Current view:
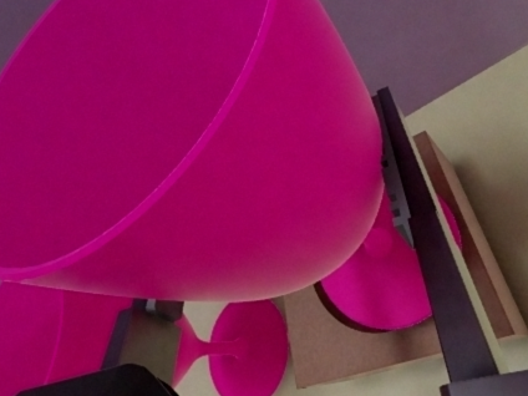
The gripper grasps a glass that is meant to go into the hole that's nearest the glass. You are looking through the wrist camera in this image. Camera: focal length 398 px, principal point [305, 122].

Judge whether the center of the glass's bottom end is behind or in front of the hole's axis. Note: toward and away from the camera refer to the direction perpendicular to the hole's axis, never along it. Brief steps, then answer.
Leading end at [382, 245], hole at [369, 253]
Gap along the axis ≈ 11.8 mm
Pushed straight in, it lands at [391, 249]
Its miss has a component of 19.7 px toward the viewer
Scale that way ≈ 1.77 px/mm
Offset = 19.7 / 1.77 = 11.1 mm
Answer: in front
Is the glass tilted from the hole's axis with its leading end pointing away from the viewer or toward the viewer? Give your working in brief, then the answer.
If it were straight, the glass would be seen about 24° from end-on
It's seen about 21° from end-on
Its tail end leans 24 - 21 = 3° toward the viewer, so its leading end points away from the viewer
Answer: away
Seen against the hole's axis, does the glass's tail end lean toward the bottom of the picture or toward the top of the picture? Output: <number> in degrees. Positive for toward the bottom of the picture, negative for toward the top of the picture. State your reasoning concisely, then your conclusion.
Leading end at [382, 245]
50 mm back along its center line: [344, 219]
If it were straight, that would be at [336, 224]
The difference has a component of 7.0 px toward the top of the picture
At about 2.45 px/mm, that's 7.0 / 2.45 = 2.9 mm
Its tail end leans asin(2.9 / 50) = 3° that way, so its leading end points toward the bottom of the picture
Answer: -3
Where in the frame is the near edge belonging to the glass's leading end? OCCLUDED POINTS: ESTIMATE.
[457, 277]
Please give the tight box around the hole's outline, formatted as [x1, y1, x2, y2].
[309, 186, 440, 333]
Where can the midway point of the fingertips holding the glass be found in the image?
[276, 151]
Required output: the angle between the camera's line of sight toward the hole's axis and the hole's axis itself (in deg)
25
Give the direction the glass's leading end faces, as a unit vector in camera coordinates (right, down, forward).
[0.47, 0.45, 0.76]
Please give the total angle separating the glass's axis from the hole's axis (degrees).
4
